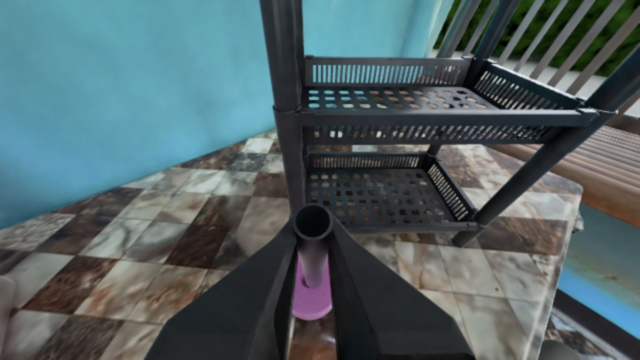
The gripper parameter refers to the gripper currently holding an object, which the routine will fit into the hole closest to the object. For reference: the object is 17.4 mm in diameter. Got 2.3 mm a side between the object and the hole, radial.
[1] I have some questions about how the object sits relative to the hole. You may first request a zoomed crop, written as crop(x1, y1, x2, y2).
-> crop(270, 230, 370, 330)
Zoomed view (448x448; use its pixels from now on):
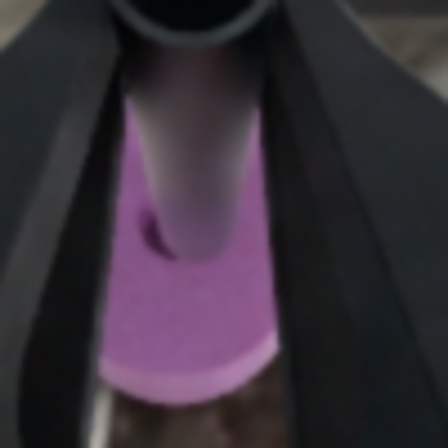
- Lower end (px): (197, 219)
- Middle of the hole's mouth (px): (178, 214)
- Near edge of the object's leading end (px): (199, 263)
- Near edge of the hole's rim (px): (179, 259)
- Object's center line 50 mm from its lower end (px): (196, 170)
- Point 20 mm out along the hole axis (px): (177, 185)
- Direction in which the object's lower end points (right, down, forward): [-0.02, 0.59, 0.81]

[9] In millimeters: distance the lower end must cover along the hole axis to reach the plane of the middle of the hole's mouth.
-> Can't tell exactly from this far: about 15 to 42 mm. A closer look would help.
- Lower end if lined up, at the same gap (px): (176, 163)
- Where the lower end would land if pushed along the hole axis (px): (198, 267)

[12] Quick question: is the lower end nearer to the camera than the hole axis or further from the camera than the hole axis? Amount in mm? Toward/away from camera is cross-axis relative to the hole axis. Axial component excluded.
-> Nearer, 13.0 mm

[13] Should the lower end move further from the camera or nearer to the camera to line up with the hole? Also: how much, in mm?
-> Further, 13.0 mm

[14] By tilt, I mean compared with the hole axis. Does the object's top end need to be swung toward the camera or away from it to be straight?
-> The top end needs to be swung away from the camera.

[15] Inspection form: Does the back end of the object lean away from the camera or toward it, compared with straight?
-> The back end leans 9° toward the camera.
